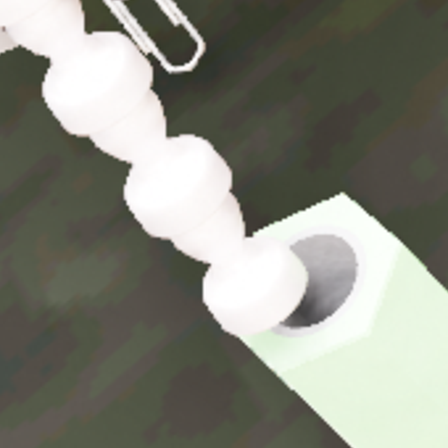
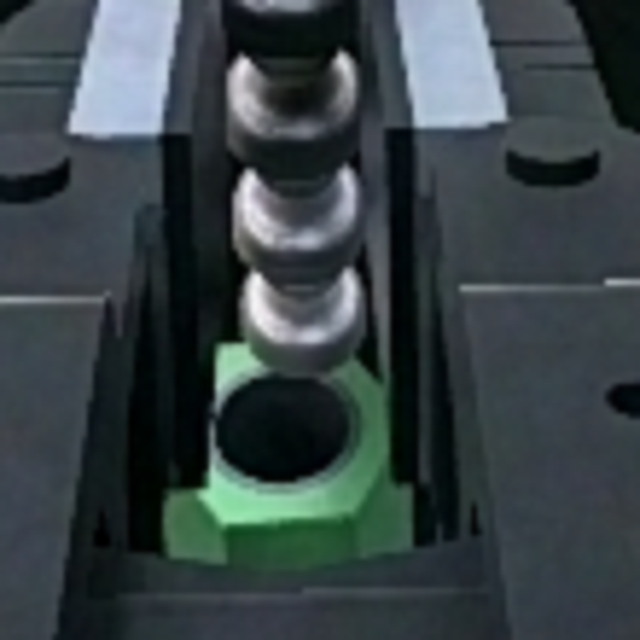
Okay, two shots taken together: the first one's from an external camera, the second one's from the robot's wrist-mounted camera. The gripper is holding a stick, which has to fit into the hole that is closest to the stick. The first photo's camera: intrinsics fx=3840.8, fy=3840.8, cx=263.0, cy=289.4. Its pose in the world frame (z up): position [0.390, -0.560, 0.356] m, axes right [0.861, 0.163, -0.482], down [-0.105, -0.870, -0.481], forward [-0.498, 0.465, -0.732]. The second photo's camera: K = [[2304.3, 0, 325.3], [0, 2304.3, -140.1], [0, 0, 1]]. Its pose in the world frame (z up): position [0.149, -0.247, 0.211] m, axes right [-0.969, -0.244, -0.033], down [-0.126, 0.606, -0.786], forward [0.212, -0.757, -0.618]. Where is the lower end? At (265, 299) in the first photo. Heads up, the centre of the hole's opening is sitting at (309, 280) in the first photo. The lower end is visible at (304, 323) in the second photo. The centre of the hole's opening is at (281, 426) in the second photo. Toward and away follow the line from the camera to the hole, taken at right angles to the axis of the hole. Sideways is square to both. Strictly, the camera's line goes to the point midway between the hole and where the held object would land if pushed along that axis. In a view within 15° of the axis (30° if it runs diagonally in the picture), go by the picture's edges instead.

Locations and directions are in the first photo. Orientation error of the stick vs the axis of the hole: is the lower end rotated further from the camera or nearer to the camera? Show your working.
If it were straight, the stick would be seen about 43° from end-on
It's seen about 54° from end-on
Its back end leans 54 - 43 = 11° further from the camera, so its lower end points nearer to the camera
So: Nearer
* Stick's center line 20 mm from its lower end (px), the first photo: (167, 174)
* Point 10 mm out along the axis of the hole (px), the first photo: (265, 235)
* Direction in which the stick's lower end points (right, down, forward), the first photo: [0.50, 0.64, 0.58]
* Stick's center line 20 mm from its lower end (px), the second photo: (299, 202)
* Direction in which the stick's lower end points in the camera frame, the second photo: [0.01, 0.63, 0.78]
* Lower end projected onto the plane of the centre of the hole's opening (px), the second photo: (307, 374)
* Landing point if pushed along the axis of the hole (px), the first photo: (295, 329)
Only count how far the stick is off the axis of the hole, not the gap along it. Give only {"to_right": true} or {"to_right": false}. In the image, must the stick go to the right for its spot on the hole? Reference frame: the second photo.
{"to_right": false}
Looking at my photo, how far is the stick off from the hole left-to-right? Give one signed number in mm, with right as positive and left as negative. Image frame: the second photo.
+2.5 mm
